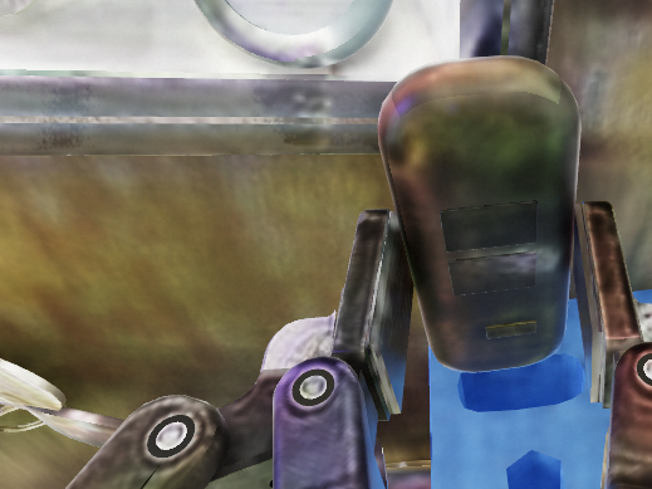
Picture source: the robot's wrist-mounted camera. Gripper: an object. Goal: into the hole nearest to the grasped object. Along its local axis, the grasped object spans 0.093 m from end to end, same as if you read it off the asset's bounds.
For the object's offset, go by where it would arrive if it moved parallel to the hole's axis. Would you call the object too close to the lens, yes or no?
Yes
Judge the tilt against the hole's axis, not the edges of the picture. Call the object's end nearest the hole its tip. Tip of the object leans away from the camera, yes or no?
Yes
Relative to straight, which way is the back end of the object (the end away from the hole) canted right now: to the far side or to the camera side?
Camera side
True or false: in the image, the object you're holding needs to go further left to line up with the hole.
False
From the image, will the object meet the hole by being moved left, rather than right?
No
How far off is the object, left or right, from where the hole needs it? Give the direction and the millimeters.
6 mm left
